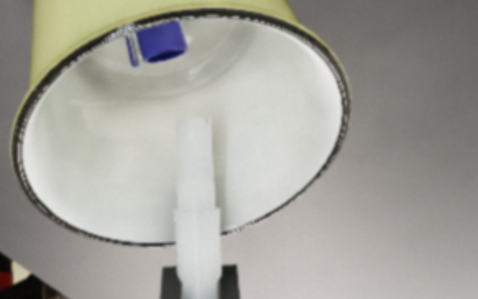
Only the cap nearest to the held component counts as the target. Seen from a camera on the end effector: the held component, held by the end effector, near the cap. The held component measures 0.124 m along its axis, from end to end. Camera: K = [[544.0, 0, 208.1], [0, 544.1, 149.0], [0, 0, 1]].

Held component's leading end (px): (192, 119)
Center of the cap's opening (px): (166, 56)
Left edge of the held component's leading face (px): (174, 119)
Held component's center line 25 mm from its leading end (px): (196, 193)
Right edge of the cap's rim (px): (185, 51)
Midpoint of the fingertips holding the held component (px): (201, 290)
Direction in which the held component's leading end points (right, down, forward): [-0.04, -1.00, 0.02]
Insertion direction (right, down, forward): [-0.26, -0.97, 0.02]
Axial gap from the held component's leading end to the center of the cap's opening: 23 mm
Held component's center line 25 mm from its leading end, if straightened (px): (211, 191)
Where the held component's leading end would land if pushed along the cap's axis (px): (175, 53)
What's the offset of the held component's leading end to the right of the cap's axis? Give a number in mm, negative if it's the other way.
3
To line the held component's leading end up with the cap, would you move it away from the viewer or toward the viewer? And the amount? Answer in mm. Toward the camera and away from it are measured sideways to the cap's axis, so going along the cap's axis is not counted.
Unclear from this view: probably between 6 mm toward and 6 mm away. A closer look or another angle would help.
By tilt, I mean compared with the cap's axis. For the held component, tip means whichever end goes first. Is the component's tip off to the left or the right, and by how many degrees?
The right, 12°
